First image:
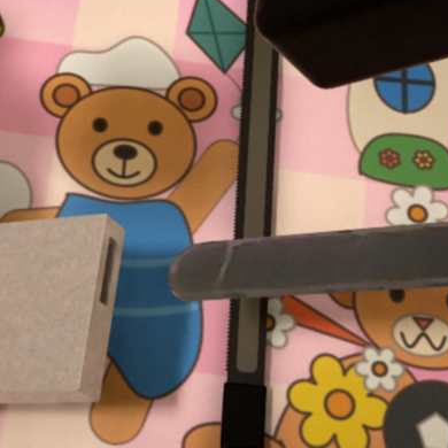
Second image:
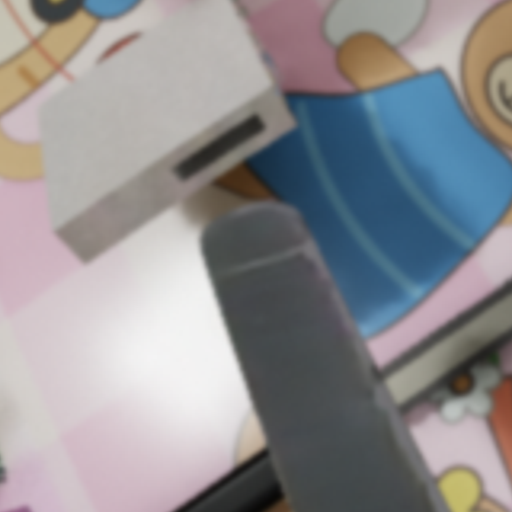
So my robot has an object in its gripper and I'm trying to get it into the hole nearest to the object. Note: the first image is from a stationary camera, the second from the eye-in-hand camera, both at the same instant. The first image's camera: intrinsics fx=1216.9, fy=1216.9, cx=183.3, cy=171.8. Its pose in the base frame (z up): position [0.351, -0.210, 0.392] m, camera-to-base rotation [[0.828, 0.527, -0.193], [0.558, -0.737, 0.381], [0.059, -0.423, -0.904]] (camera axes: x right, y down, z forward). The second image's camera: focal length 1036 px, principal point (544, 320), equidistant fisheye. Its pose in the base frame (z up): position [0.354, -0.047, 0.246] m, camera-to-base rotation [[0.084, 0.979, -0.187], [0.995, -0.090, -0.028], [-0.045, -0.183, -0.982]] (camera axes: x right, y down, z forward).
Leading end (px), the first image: (171, 272)
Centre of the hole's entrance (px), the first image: (108, 271)
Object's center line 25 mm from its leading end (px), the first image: (253, 266)
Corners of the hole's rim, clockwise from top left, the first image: (109, 235), (117, 241), (107, 306), (99, 301)
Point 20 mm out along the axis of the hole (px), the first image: (171, 266)
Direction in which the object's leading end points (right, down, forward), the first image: [-0.89, 0.10, 0.45]
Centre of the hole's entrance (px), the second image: (218, 148)
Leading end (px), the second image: (243, 212)
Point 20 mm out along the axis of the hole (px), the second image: (241, 205)
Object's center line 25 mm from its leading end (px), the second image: (278, 297)
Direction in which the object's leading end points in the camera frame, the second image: [-0.44, -0.62, 0.65]
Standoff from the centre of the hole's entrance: 0.0190 m
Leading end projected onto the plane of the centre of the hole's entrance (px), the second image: (222, 158)
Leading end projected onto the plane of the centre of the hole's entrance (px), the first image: (112, 276)
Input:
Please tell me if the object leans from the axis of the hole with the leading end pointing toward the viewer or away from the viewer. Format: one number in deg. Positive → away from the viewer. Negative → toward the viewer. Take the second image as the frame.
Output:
1
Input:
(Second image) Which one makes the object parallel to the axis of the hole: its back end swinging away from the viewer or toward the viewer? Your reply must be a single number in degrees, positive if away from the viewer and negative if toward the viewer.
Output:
1
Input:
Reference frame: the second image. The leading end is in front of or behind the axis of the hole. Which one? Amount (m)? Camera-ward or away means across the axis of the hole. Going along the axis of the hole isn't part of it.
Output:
0.0026 m behind
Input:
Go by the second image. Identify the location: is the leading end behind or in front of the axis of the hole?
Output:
Behind
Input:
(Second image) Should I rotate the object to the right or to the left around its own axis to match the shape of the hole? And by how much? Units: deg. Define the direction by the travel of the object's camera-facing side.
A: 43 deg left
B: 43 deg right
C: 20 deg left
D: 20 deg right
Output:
C
